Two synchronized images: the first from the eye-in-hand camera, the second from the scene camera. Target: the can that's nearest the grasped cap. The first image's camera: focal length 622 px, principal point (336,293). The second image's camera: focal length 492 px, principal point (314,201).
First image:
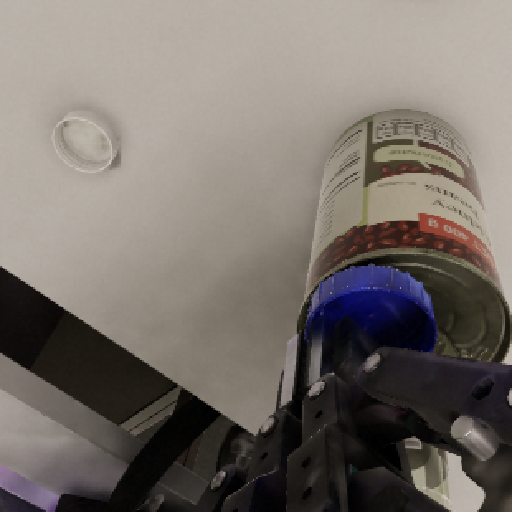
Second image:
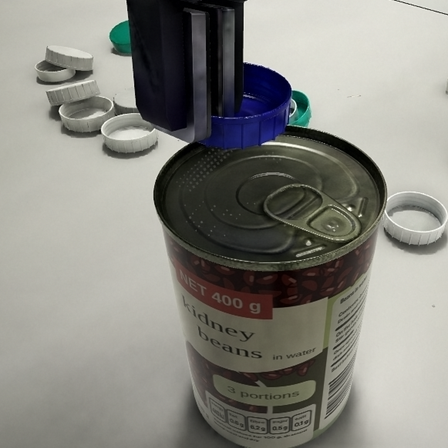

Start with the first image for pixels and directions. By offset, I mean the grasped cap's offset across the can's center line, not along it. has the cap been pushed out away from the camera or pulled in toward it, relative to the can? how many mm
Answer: pulled in toward the camera, 22.7 mm

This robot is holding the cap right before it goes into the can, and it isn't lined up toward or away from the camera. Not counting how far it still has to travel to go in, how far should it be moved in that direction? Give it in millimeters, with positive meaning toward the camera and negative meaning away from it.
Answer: -22.7 mm

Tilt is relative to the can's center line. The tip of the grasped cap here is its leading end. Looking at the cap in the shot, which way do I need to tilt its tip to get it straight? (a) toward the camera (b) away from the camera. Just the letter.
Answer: b

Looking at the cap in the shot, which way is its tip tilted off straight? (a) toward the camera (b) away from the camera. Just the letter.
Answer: a

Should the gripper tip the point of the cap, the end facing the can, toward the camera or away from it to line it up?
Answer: Away from it

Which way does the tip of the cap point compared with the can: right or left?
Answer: Left

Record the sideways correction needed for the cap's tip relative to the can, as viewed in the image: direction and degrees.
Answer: Right, 2°

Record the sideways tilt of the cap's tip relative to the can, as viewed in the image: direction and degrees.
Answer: Left, 2°

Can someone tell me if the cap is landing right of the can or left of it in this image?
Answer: It's landing left of it.
